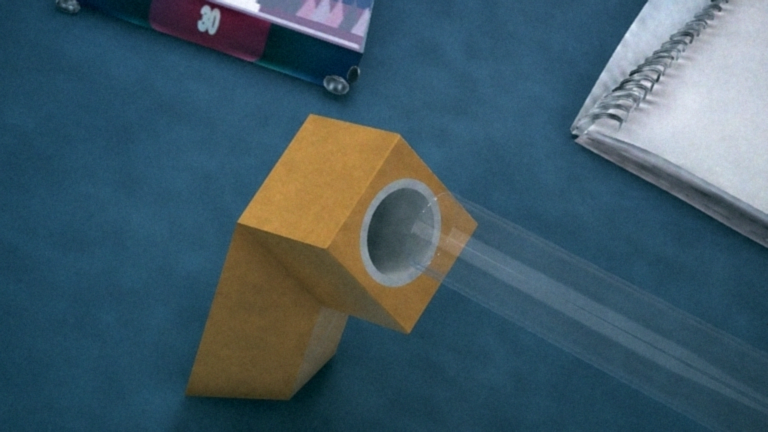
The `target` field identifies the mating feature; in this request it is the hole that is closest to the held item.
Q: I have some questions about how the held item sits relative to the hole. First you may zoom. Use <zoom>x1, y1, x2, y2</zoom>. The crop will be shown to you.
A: <zoom>280, 42, 670, 432</zoom>
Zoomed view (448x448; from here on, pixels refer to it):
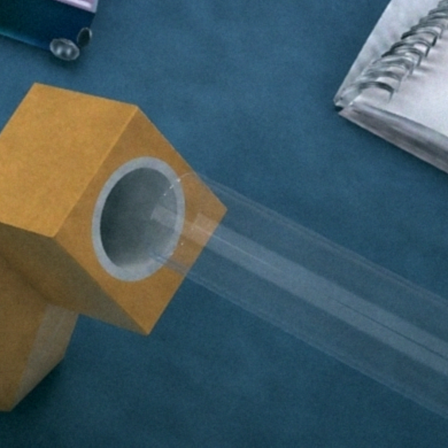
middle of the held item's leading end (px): (174,214)
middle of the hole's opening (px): (139,219)
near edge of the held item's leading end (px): (150,211)
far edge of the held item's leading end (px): (196,218)
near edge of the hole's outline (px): (102,209)
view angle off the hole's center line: 44.8°
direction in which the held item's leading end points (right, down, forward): [-0.78, -0.41, 0.47]
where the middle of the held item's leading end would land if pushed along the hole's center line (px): (154,209)

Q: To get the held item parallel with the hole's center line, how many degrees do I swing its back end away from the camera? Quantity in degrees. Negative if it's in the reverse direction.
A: -17.0

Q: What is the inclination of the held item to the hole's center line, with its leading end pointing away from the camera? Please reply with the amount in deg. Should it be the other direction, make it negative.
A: -17.0

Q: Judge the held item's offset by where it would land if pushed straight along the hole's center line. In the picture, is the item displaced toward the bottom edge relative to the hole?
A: No

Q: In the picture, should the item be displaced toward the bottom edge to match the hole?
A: Yes

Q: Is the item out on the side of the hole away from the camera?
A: Yes

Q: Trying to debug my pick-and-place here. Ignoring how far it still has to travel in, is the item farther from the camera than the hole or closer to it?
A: Farther

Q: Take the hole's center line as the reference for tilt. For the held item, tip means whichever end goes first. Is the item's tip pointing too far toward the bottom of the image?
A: No

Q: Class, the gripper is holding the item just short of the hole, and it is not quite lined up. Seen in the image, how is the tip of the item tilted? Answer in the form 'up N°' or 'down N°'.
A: up 11.1°
